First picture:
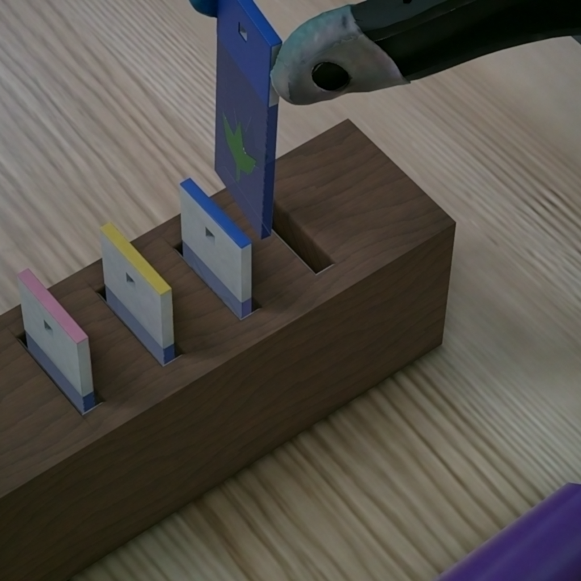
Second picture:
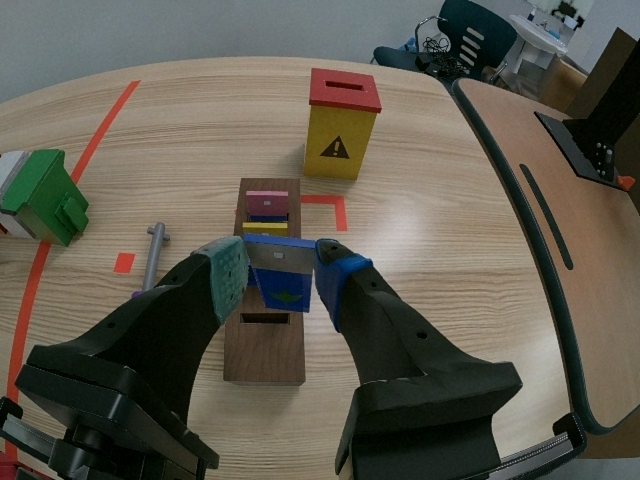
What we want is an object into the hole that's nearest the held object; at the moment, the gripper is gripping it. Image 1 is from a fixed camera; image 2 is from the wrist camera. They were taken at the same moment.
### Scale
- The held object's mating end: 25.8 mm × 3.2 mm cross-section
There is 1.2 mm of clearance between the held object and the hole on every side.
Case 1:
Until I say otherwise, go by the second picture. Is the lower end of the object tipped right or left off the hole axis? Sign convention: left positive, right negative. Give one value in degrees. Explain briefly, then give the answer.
Lower end at [287, 308]
50 mm back along its center line: [282, 271]
If it were straight, that would be at [289, 272]
The difference has a component of 6.6 px left
At about 2.32 px/mm, that's 6.6 / 2.32 = 2.8 mm
Its top leans asin(2.8 / 50) = 3° that way, so its lower end points right
Final answer: -3
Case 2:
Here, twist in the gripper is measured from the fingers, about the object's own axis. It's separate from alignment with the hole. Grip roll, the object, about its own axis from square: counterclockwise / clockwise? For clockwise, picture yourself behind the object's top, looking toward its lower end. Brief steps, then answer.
Across its lower end, its midline runs from [265, 305] to [309, 310]
Square in the fingers, that would run from [265, 307] to [309, 308]
So it's rolled about 7° clockwise
Final answer: clockwise
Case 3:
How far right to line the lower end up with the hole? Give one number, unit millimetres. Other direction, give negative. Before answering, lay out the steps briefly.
Lower end at [287, 308], hole at [264, 318]
Gap along the axis ≈ 3.3 mm
Pushed straight in, it lands at [287, 309]
Its miss has a component of 23.8 px right
Scale that way ≈ 1.7 px/mm
Offset = 23.8 / 1.7 = 14.0 mm
Final answer: -14.0
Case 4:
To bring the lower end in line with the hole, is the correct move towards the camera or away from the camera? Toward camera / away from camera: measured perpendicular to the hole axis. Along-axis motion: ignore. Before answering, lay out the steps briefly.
The second picture: lower end at [287, 308], hole at [264, 318]
The first picture: lower end at [242, 202], hole at [291, 233]
Let g be the gap along the axis, d the offset away from the second picture's camera, and s the offset to the right in the second picture
s ≈ 14.0 mm
In the second picture it looks 3.4 mm out along the axis: 0.28 g + 0.95 d - 0.14 s = 3.4
In the first picture it looks 7.7 mm out along the axis: 0.63 g - 0.53 d + 0.57 s = 7.7
Solving: g = 3.4 mm, d = 4.6 mm
Final answer: towards
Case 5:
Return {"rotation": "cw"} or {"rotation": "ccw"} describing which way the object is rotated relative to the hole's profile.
{"rotation": "cw"}
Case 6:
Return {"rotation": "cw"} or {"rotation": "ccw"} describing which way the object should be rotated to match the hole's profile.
{"rotation": "ccw"}
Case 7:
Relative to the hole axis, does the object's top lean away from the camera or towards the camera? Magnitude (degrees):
1 deg away
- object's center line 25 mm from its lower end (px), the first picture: [244, 142]
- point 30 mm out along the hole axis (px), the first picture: [293, 157]
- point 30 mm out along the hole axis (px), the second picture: [260, 302]
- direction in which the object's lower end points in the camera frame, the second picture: [-0.06, 0.52, 0.85]
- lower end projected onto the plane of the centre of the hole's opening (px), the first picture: [242, 210]
